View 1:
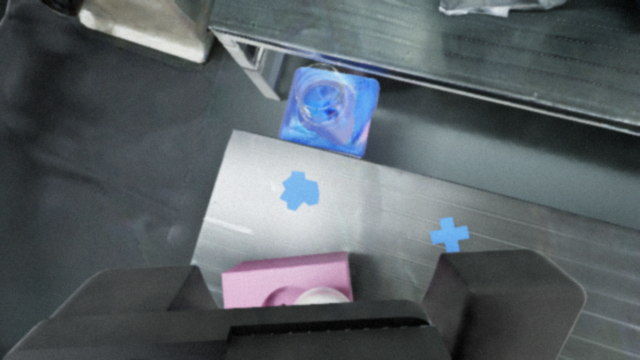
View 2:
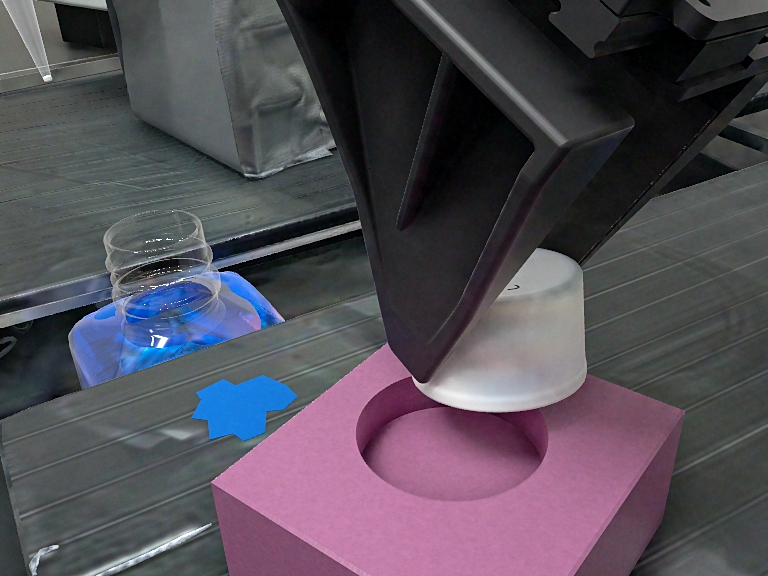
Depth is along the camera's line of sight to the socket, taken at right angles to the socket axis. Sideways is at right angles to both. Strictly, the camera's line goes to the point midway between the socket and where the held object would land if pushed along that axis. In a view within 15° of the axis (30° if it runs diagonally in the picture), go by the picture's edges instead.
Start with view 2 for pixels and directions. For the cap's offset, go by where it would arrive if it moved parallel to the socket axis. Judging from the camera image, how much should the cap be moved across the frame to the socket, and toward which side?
10.2 mm toward the left
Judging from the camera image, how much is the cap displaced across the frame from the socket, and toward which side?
10.2 mm toward the right
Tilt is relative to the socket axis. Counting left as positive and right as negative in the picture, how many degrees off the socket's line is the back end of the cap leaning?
3.8°
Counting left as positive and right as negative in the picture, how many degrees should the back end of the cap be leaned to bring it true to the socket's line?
-3.8°
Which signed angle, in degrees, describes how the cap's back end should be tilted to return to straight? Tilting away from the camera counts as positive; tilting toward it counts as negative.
-11.6°
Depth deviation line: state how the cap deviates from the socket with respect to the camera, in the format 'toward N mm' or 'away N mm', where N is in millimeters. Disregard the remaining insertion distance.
away 15.8 mm
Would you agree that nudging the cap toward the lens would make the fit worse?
No
